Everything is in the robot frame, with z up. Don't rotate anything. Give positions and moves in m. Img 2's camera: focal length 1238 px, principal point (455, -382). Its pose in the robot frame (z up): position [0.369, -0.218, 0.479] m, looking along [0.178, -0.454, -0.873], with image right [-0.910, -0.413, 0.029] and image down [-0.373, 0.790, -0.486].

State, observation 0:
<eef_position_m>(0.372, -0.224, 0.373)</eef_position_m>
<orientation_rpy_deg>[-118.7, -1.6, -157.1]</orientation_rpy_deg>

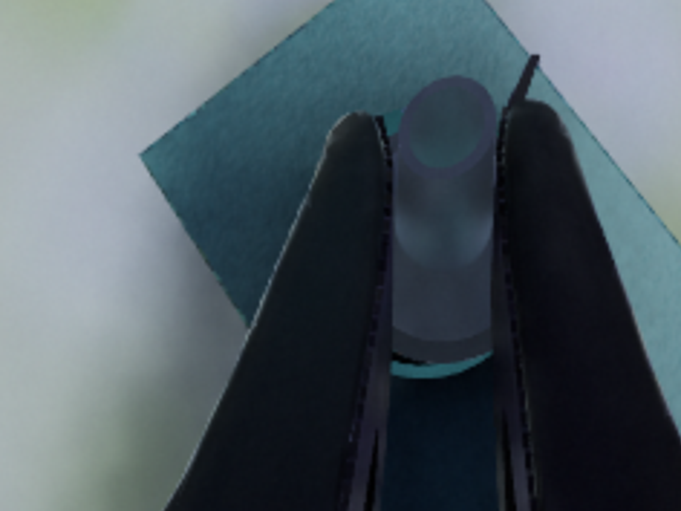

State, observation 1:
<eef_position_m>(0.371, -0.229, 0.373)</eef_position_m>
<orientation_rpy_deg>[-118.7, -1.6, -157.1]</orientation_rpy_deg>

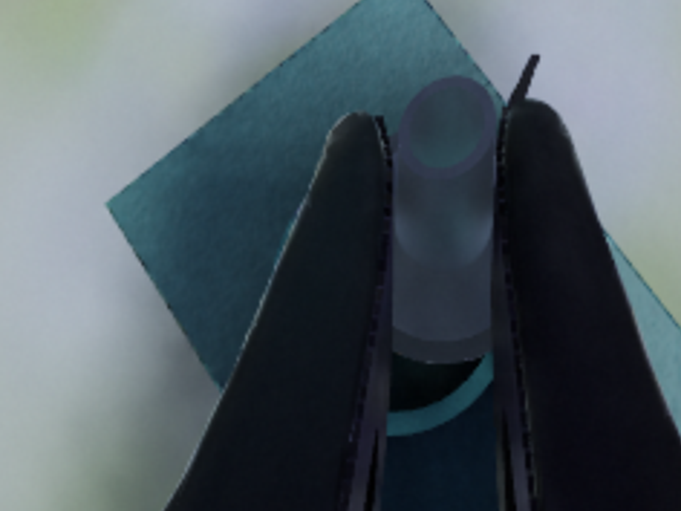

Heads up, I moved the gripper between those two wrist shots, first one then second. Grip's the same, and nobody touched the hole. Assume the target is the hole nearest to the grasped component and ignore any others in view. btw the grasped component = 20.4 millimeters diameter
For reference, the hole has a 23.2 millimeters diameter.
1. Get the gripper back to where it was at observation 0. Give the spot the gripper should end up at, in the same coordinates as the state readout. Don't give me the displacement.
(0.372, -0.224, 0.373)
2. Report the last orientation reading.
[-118.7, -1.6, -157.1]
